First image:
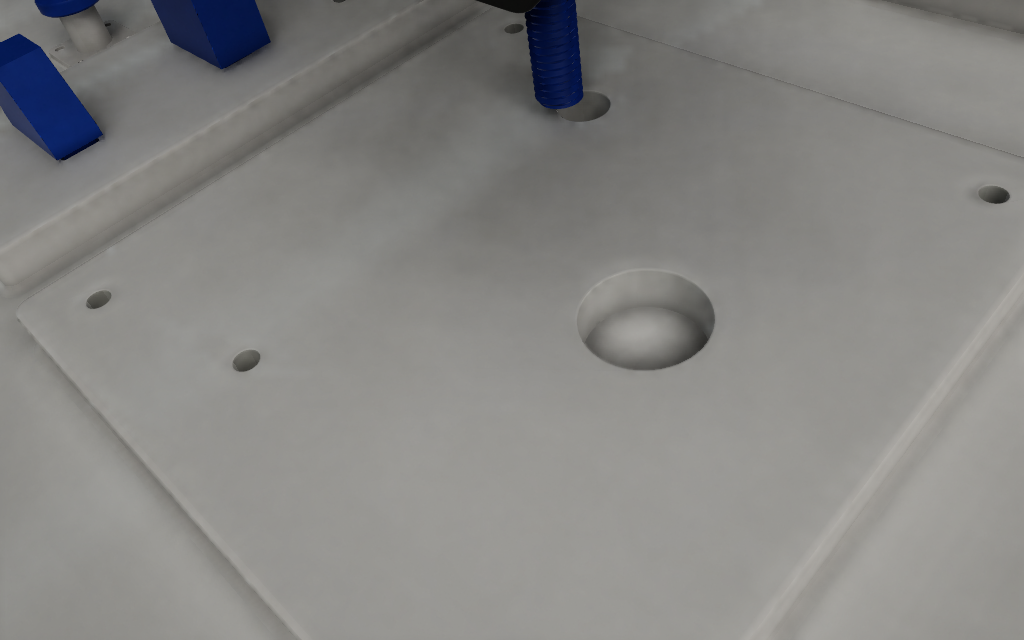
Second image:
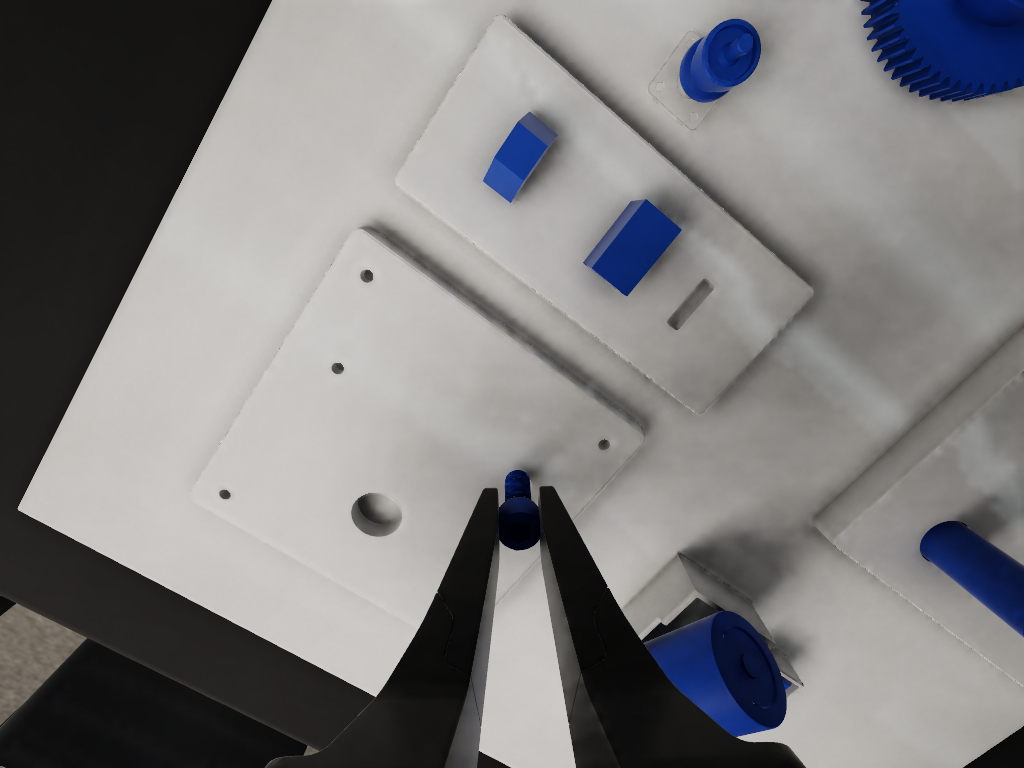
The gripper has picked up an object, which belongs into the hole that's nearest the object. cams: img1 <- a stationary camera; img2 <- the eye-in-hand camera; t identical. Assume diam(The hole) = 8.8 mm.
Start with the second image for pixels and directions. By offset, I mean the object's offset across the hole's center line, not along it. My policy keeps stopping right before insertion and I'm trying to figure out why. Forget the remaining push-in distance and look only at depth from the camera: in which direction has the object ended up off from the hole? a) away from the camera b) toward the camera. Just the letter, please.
b
